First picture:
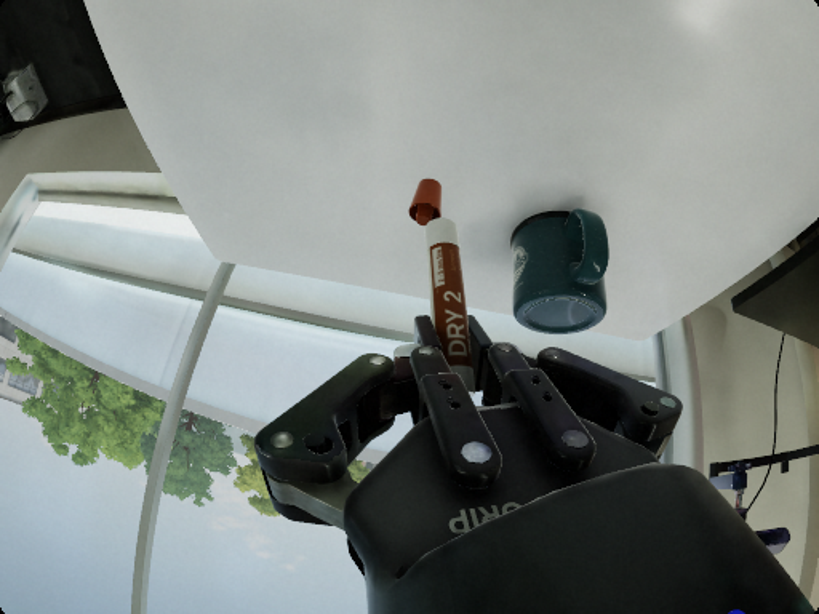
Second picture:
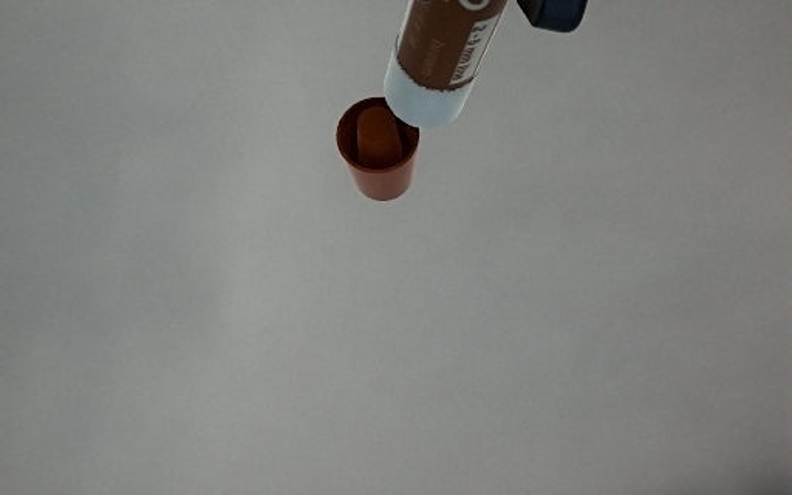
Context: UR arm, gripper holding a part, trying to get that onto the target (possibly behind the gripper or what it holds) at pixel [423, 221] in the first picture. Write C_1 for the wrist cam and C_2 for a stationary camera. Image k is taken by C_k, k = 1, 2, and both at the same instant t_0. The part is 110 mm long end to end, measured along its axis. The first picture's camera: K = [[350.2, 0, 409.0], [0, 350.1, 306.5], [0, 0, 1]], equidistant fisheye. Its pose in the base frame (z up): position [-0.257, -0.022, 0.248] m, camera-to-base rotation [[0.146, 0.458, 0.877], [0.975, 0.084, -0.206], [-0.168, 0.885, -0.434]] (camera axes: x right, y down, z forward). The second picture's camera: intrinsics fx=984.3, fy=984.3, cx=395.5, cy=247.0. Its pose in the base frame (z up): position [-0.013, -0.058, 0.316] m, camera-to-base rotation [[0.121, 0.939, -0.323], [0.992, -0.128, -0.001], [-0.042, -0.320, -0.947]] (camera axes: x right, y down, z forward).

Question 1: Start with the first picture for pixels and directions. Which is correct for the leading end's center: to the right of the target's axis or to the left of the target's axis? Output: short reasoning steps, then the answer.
Leading end at x=440, y=228, target at x=423, y=221
Gap along the axis ≈ 6.5 mm
Pushed straight on, it lands at x=442, y=219
Its miss has a component of 18.3 px to the right
Scale that way ≈ 1.79 px/mm
Offset = 18.3 / 1.79 = 10.2 mm
Answer: right

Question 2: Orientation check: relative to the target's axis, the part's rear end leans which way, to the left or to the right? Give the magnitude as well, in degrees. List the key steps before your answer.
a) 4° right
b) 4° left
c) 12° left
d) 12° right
Leading end at x=440, y=228
50 mm back along its center line: x=449, y=310
If it were straight, that would be at x=427, y=310
The difference has a component of 21.2 px to the right
At about 2.13 px/mm, that's 21.2 / 2.13 = 10.0 mm
Its rear end leans asin(10.0 / 50) = 12° that way, so its leading end points to the left
Answer: d

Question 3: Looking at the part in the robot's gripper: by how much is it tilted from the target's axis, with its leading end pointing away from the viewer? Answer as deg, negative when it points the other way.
3

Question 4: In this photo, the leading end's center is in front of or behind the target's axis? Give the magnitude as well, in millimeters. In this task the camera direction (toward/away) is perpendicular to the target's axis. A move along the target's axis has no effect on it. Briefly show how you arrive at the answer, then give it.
The first picture: leading end at x=440, y=228, target at x=423, y=221
The second picture: leading end at x=423, y=93, target at x=376, y=123
Let g be the gap along the axis, d the offset away from the first picture's camera, and s the offset to the right in the first picture
s ≈ 10.2 mm
In the first picture it looks 1.8 mm out along the axis: 0.77 g + 0.64 d - 0.02 s = 1.8
In the second picture it looks 4.9 mm out along the axis: 0.44 g - 0.88 d - 0.19 s = 4.9
Solving: g = 6.4 mm, d = -4.6 mm
Answer: 4.6 mm in front
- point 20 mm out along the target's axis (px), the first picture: x=417, y=249
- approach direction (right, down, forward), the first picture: [0.17, -0.88, 0.43]
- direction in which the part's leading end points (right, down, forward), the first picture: [-0.03, -0.88, 0.47]
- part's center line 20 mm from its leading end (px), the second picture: x=442, y=43
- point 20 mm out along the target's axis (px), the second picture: x=370, y=79
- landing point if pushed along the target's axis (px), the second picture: x=423, y=107
